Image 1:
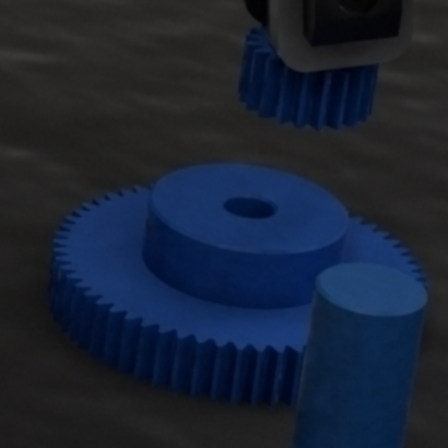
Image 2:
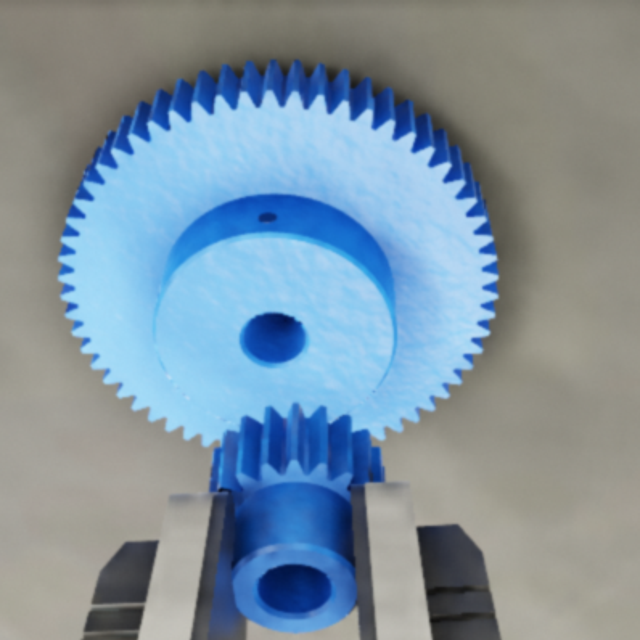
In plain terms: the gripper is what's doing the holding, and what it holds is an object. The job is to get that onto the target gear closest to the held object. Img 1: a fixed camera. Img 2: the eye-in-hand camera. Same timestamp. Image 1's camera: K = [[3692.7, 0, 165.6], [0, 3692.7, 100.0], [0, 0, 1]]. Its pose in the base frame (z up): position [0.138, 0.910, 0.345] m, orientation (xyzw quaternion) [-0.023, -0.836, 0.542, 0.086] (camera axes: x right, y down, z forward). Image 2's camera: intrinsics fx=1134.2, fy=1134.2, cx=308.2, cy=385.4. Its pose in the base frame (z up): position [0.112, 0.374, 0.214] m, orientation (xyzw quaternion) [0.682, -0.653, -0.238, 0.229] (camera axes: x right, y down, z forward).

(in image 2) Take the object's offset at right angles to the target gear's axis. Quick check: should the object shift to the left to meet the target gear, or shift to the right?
It should shift to the left.
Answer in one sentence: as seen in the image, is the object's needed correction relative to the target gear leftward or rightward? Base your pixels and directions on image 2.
Its needed correction is leftward.
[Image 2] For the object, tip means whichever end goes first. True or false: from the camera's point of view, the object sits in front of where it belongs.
False
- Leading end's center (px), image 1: [304, 103]
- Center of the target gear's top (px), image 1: [249, 205]
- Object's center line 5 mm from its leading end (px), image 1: [308, 75]
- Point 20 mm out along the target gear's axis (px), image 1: [265, 93]
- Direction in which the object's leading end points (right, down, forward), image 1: [-0.12, 0.92, 0.38]
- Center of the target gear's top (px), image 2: [274, 340]
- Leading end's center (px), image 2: [297, 469]
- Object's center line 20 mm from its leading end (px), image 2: [294, 591]
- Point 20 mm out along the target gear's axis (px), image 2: [266, 439]
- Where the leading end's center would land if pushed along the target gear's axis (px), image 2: [301, 385]
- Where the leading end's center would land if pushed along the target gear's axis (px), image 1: [290, 197]
